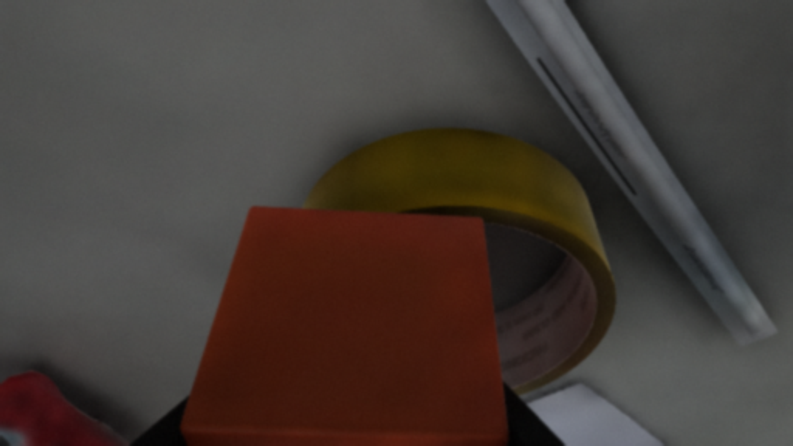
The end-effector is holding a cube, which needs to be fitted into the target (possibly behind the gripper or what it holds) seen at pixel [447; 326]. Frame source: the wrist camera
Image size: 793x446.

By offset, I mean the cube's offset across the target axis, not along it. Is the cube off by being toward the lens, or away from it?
Toward the lens, 21.4 mm.
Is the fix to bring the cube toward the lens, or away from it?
Away from the lens, 21.4 mm.
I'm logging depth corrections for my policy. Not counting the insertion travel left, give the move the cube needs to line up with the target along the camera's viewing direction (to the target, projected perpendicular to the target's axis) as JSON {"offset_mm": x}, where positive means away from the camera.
{"offset_mm": 21.4}
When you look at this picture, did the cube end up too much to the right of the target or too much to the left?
left
